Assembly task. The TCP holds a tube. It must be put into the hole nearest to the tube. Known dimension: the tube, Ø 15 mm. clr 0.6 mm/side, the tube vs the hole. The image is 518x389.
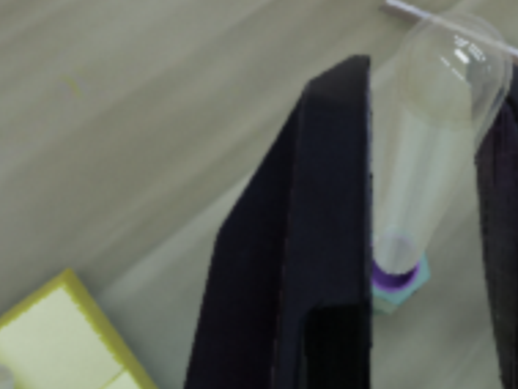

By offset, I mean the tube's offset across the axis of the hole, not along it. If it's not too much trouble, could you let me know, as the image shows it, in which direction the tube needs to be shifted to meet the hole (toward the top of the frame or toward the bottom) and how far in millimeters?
Toward the bottom of the frame, 1.8 mm
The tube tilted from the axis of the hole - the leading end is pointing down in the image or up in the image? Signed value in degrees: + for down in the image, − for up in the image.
0.9
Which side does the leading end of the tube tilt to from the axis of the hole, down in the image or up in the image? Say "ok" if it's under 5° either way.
ok
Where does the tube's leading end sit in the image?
[396, 249]
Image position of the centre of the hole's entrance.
[391, 262]
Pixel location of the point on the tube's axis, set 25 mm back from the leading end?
[400, 235]
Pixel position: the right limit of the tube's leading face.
[420, 249]
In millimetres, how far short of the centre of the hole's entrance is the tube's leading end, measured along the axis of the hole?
Can't tell exactly when looking along the axis: about 10 to 35 mm. A look from the side would settle it.
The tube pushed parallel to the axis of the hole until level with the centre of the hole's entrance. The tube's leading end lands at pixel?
[393, 256]
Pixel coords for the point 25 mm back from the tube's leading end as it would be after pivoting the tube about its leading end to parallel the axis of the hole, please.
[401, 237]
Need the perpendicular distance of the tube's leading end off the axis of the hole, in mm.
1.9
